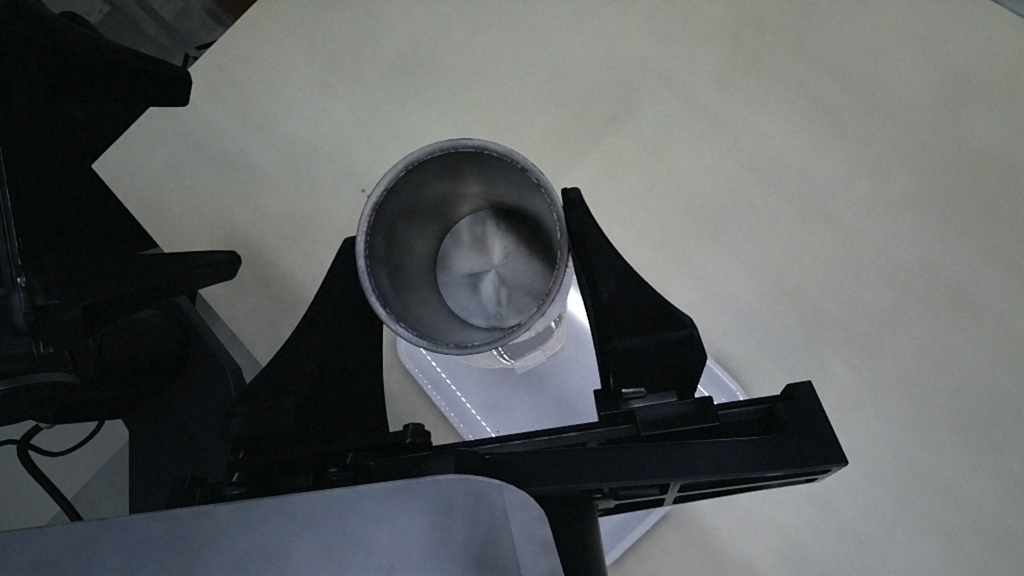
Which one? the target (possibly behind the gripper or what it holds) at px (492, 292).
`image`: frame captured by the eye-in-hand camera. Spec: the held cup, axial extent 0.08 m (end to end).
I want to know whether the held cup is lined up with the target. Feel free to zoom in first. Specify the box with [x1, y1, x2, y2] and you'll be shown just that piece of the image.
[350, 150, 640, 440]
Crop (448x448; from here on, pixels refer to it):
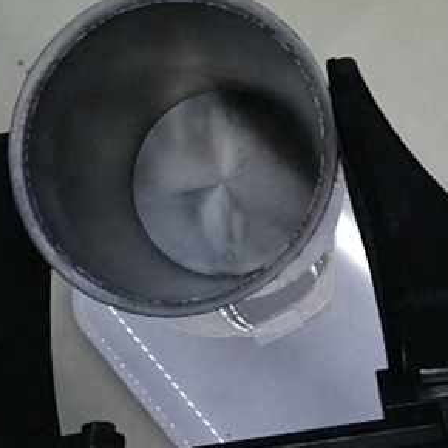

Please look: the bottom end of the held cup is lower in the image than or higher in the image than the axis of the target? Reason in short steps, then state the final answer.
Leading end at [231, 187], target at [220, 219]
Gap along the axis ≈ 32.0 mm
Pushed straight in, it lands at [245, 207]
Its miss has a component of 12.0 px up in the image
Scale that way ≈ 2.8 px/mm
Offset = 12.0 / 2.8 = 4.3 mm
Answer: Higher

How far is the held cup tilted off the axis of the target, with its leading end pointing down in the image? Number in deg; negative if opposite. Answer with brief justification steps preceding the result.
Leading end at [231, 187]
50 mm back along its center line: [197, 165]
If it were straight, that would be at [199, 143]
The difference has a component of 22.4 px down in the image
At about 3.96 px/mm, that's 22.4 / 3.96 = 5.7 mm
Its back end leans asin(5.7 / 50) = 7° that way, so its leading end points up in the image
Answer: -7

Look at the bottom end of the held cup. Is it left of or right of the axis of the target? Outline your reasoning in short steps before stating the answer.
Leading end at [231, 187], target at [220, 219]
Gap along the axis ≈ 32.0 mm
Pushed straight in, it lands at [245, 207]
Its miss has a component of 24.9 px right
Scale that way ≈ 2.81 px/mm
Offset = 24.9 / 2.81 = 8.9 mm
Answer: Right

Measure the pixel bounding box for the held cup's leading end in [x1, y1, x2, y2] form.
[123, 77, 343, 299]
